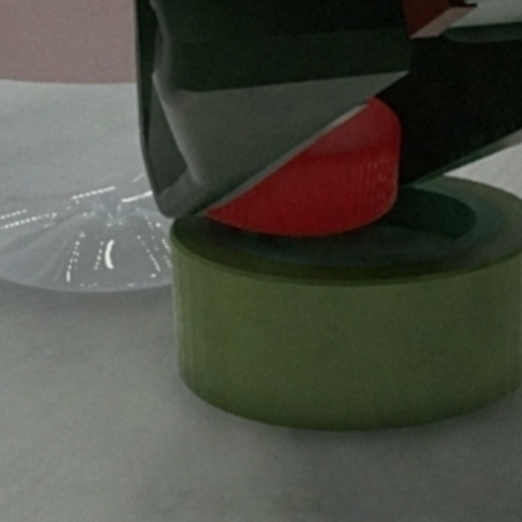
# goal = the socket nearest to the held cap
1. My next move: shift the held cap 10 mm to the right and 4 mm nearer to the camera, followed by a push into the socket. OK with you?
No. Swing the held cap's back end 5° to the left and 10° further from the camera, pivoting on its bottom. Then make that move, and guide it straight in.
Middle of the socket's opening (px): (358, 217)
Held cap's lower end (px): (289, 184)
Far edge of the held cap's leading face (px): (292, 140)
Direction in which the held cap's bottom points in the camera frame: [-0.13, 0.89, 0.43]
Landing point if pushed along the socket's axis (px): (289, 211)
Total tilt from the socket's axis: 12°
